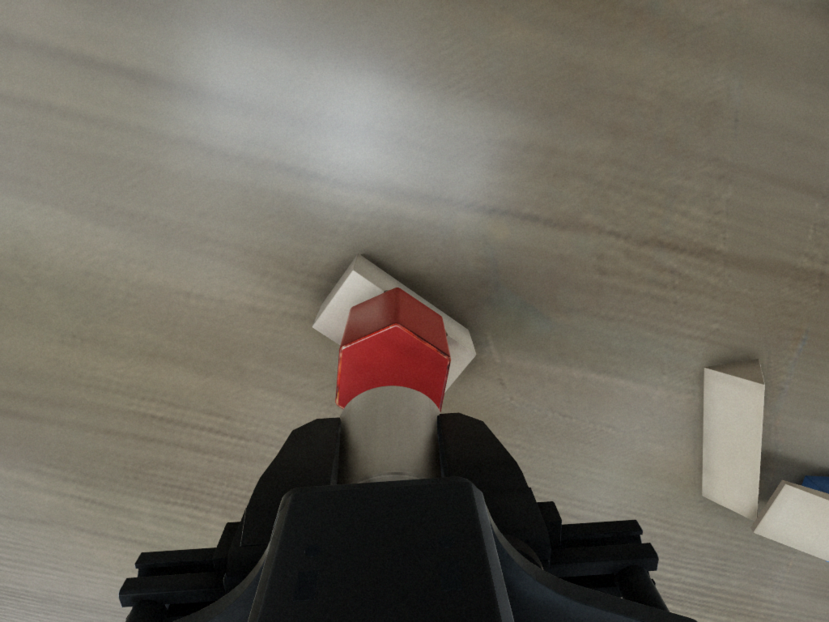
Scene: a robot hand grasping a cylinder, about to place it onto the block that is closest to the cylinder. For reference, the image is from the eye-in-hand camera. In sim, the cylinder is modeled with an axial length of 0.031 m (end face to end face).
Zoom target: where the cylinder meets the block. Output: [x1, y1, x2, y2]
[240, 230, 560, 550]
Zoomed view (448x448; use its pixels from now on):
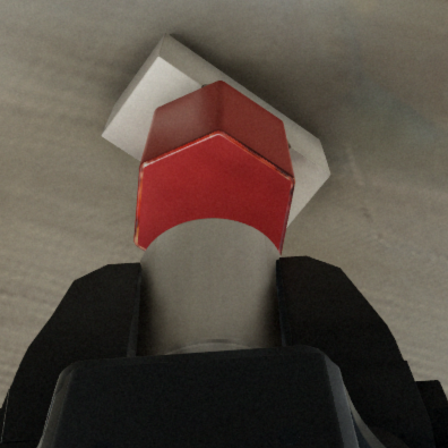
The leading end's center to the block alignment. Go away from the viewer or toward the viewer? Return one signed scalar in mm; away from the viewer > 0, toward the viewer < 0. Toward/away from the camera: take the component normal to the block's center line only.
2.9
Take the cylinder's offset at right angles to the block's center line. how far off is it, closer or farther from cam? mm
closer, 2.9 mm
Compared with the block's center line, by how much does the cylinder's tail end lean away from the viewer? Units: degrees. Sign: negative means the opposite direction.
12
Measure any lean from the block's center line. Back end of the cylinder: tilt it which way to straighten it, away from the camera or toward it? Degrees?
Toward the camera, 12°
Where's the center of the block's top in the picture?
(213, 213)
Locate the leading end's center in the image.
(211, 273)
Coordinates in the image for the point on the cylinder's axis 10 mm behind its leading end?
(212, 310)
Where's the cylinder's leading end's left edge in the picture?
(138, 273)
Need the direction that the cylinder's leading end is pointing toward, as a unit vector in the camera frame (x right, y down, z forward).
[-0.05, -0.52, 0.85]
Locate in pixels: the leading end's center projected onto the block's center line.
(211, 285)
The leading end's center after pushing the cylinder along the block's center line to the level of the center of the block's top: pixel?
(213, 202)
